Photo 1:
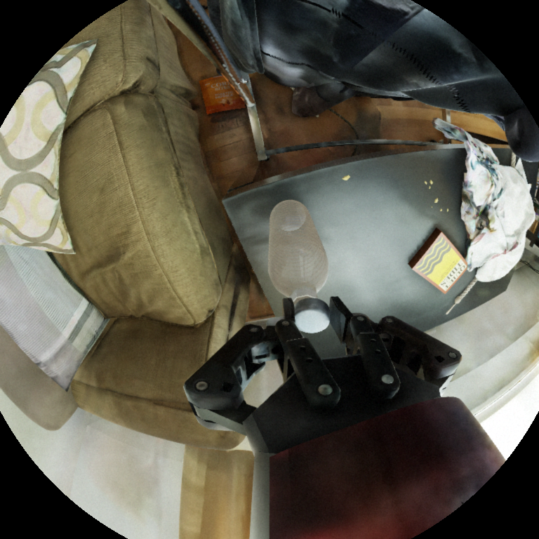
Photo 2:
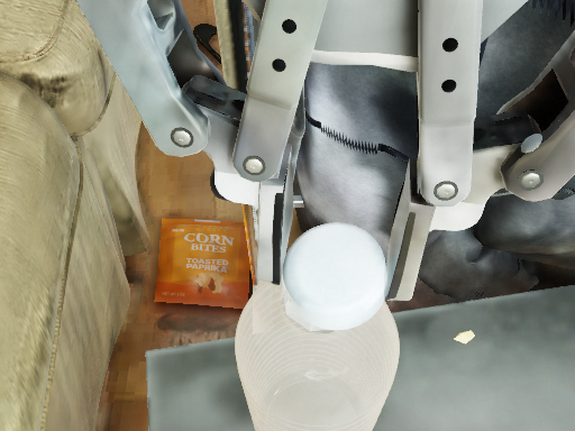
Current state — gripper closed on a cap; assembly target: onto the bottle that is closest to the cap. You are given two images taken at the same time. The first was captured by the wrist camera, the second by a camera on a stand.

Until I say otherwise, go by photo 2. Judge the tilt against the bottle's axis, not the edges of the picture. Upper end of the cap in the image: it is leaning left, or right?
left
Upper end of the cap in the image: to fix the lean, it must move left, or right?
right
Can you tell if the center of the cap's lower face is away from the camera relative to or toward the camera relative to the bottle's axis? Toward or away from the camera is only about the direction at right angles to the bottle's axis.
Toward
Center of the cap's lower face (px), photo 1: (311, 310)
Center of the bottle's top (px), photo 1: (304, 305)
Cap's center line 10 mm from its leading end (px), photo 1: (310, 319)
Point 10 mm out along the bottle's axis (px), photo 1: (305, 314)
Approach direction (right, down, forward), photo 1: [0.01, -0.58, 0.81]
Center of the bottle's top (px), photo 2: (320, 284)
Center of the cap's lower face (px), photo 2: (338, 284)
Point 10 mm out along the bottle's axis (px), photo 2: (321, 270)
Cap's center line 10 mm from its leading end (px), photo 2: (333, 269)
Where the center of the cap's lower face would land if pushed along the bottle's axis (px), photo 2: (337, 291)
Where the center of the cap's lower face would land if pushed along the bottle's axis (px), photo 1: (310, 306)
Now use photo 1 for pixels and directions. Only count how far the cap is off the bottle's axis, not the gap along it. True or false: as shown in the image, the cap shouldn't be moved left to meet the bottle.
False
